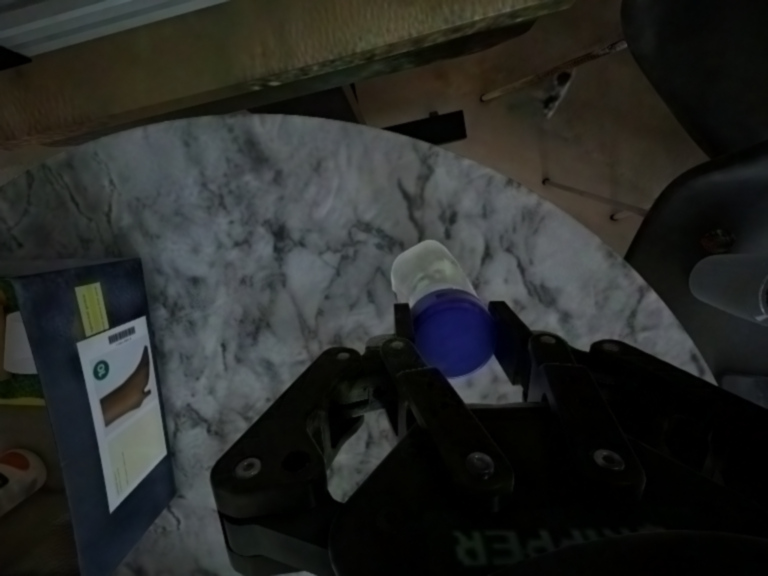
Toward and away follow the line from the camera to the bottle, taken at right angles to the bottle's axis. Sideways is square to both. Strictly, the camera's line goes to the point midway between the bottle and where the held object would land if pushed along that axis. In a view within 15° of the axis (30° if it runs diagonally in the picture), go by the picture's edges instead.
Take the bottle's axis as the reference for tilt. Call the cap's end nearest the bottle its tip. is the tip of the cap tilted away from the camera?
no
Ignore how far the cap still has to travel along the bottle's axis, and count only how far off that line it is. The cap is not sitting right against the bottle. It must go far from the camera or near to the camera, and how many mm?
Far from the camera, by 5.6 mm.
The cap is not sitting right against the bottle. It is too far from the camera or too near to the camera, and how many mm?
Too near to the camera, by 5.6 mm.
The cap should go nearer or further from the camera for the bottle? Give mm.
Further, 5.6 mm.
